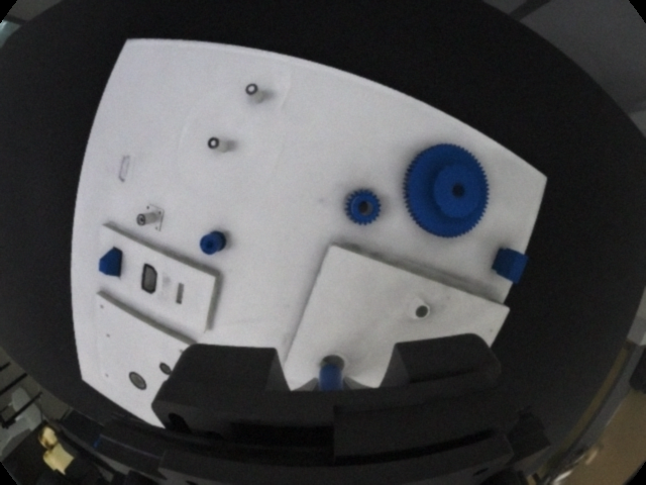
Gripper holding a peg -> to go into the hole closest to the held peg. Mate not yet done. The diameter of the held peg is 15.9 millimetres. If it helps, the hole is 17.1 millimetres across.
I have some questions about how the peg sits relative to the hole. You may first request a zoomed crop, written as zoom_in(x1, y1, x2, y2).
zoom_in(280, 330, 390, 440)
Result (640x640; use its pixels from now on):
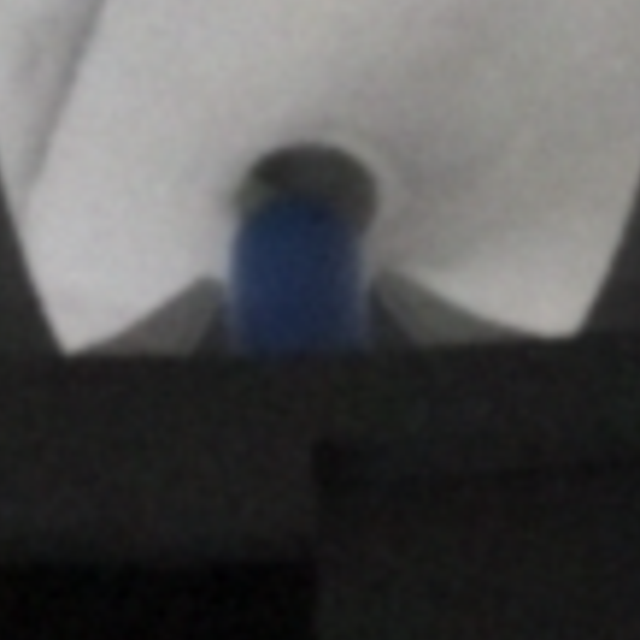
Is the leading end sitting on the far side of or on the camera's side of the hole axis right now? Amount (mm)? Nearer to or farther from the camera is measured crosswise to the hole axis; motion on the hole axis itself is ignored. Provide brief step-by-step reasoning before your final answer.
Leading end at (295, 254), hole at (307, 201)
Gap along the axis ≈ 4.1 mm
Pushed straight in, it lands at (295, 234)
Its miss has a component of 32.7 px away from the camera
Scale that way ≈ 6.33 px/mm
Offset = 32.7 / 6.33 = 5.2 mm
So: 5.2 mm to the far side
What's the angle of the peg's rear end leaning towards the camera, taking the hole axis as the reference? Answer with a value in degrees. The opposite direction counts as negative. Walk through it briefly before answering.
Leading end at (295, 254)
20 mm back along its center line: (298, 327)
If it were straight, that would be at (297, 361)
The difference has a component of 31.1 px towards the camera
At about 6.53 px/mm, that's 31.1 / 6.53 = 4.8 mm
Its rear end leans asin(4.8 / 20) = 14° that way, so its leading end points away from the camera
So: 14
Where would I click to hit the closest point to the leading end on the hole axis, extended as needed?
(308, 221)
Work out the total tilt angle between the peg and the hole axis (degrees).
14
